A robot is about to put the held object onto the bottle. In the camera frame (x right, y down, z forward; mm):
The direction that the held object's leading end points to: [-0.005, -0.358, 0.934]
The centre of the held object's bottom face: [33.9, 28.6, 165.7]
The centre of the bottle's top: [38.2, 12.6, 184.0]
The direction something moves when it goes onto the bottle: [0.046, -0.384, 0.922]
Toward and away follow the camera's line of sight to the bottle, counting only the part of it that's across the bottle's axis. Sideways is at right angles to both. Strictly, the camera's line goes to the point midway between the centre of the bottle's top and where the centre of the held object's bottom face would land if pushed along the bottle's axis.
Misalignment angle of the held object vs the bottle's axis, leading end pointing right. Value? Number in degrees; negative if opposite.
-3
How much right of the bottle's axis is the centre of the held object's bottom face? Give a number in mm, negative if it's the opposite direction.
-5.5
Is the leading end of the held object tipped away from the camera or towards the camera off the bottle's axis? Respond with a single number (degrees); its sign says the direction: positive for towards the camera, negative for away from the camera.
-1
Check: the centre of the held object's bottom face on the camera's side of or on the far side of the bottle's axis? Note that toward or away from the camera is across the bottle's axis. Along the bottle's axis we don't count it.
far side
